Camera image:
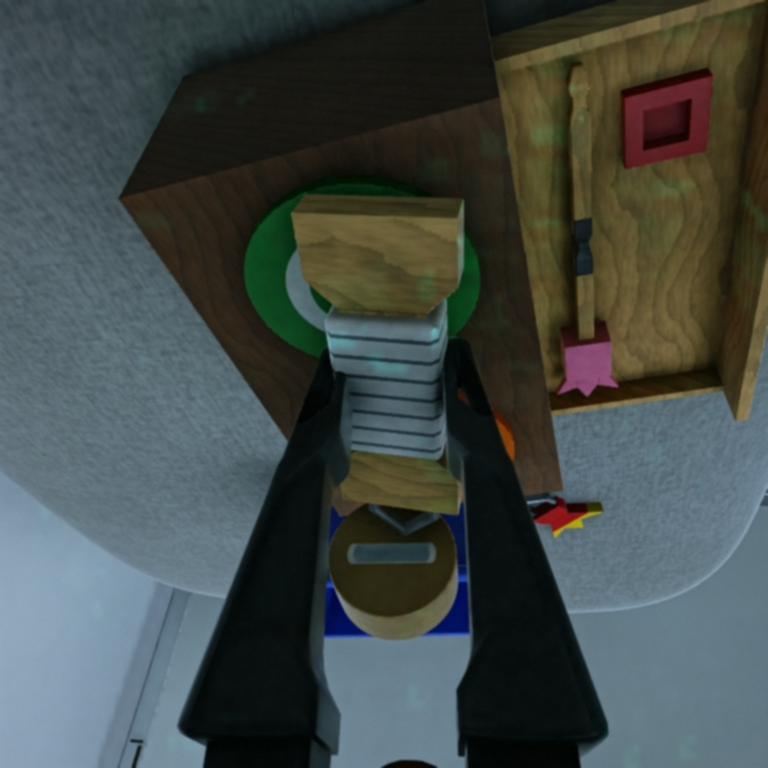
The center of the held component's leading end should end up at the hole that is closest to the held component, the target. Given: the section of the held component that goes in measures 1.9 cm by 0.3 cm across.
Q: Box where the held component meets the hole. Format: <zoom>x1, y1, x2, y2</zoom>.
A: <zoom>280, 350, 530, 600</zoom>
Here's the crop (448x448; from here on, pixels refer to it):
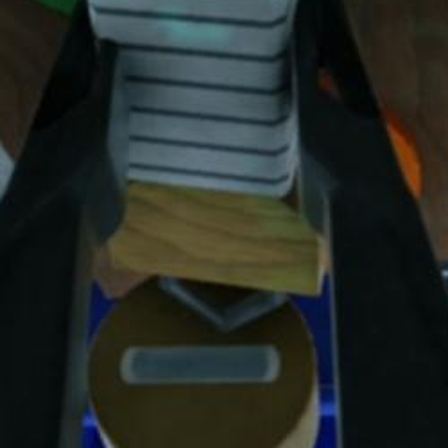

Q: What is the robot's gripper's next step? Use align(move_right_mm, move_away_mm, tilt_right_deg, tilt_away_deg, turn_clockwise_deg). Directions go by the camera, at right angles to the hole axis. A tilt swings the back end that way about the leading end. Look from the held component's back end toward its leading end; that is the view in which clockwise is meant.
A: align(-5.0, -4.3, -4, -9, -10)

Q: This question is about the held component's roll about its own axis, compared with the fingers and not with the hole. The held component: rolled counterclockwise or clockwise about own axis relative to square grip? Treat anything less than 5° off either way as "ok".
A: Clockwise
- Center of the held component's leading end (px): (225, 327)
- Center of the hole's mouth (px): (199, 364)
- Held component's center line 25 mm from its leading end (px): (215, 217)
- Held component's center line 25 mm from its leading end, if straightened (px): (209, 242)
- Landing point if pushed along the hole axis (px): (226, 331)
